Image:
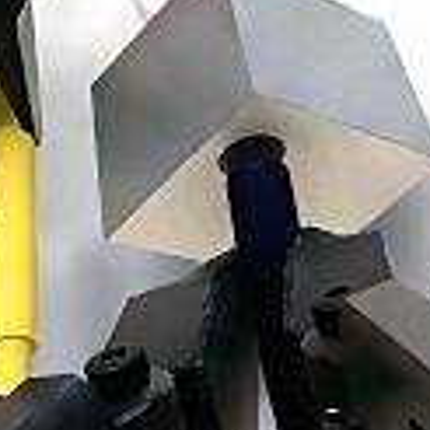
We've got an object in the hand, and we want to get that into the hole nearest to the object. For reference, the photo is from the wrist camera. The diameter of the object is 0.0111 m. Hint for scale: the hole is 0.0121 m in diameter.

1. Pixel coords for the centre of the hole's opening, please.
[252, 156]
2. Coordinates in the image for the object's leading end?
[256, 170]
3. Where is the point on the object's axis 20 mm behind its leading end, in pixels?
[278, 294]
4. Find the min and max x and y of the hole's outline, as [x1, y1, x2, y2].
[217, 134, 286, 178]
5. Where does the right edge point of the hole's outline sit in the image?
[285, 147]
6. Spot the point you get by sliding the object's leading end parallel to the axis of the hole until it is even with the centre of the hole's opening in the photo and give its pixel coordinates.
[251, 151]
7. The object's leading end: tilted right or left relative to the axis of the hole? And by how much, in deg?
3.1 degrees right
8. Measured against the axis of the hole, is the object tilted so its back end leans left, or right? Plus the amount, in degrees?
3.1 degrees left
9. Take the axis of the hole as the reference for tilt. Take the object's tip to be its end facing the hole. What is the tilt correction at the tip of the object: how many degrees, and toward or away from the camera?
20.2° away from the camera
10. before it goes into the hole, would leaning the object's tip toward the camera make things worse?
yes
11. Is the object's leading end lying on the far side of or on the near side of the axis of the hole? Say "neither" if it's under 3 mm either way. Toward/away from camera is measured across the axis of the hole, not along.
neither
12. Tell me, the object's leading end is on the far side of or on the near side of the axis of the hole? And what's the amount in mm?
2 mm to the near side
